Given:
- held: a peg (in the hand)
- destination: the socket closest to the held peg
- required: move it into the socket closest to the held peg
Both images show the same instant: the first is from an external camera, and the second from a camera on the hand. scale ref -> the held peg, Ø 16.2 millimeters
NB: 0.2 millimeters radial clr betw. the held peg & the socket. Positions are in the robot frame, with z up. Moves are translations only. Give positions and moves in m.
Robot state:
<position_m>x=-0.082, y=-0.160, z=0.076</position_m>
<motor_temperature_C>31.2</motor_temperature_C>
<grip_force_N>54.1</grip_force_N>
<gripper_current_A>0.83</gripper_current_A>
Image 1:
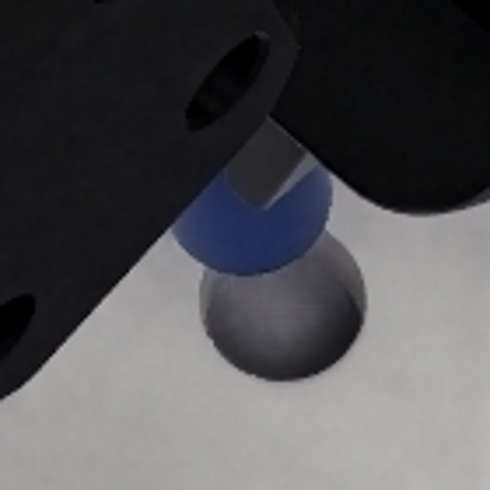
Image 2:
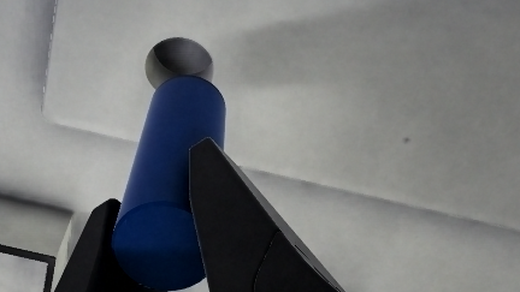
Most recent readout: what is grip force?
54.1 N

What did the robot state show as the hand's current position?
x=-0.082, y=-0.160, z=0.076

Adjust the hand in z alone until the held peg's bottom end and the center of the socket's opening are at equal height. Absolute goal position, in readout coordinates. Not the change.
x=-0.082, y=-0.160, z=0.052
